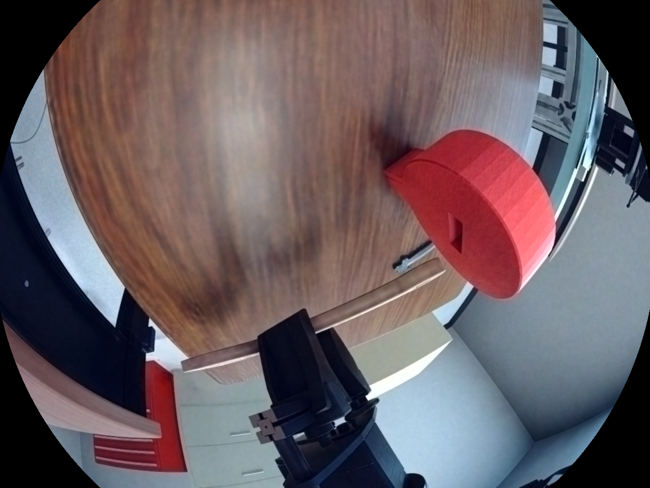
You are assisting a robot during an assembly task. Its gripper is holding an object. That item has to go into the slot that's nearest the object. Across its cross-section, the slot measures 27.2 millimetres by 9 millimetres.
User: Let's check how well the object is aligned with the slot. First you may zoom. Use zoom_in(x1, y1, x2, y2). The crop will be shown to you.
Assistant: zoom_in(260, 90, 530, 360)
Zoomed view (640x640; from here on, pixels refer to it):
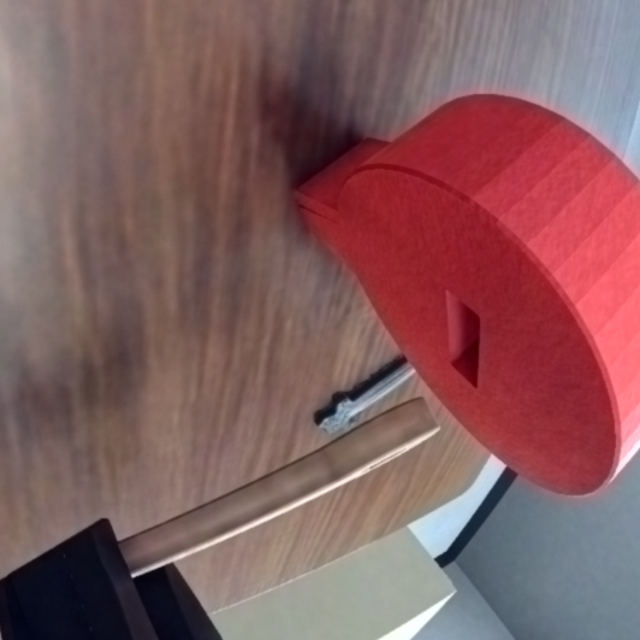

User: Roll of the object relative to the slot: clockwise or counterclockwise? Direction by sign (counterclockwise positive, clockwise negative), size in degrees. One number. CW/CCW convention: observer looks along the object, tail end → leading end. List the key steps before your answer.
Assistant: Across its leading end, its midline runs from [423, 398] to [439, 430]
Matched to the slot, that would run from [422, 400] to [440, 428]
So it's rolled about 19° clockwise
So: -19

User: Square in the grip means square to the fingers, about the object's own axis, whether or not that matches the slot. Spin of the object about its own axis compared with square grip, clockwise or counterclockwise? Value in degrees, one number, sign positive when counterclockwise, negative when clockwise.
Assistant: -10

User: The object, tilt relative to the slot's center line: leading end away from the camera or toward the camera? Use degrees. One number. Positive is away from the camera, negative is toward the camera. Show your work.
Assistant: If it were straight, the object would be seen about 75° from end-on
It's seen about 76° from end-on
Its tail end leans 76 - 75 = 1° away from the camera, so its leading end points toward the camera
So: -1

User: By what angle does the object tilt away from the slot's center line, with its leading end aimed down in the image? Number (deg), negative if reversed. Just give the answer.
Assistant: 11

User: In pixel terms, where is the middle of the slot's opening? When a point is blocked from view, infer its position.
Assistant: [463, 343]

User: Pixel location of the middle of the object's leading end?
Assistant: [431, 414]

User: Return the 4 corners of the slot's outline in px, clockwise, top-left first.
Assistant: [445, 288], [480, 316], [476, 389], [449, 363]

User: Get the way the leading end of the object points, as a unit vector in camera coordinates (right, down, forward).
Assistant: [0.87, -0.45, -0.17]

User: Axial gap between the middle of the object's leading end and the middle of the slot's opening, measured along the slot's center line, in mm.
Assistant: 14.6 mm

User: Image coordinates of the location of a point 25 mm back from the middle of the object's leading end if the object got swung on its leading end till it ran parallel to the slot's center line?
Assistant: [331, 495]

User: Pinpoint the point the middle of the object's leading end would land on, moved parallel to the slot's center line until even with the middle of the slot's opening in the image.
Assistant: [483, 368]

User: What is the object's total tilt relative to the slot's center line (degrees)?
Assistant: 11 degrees
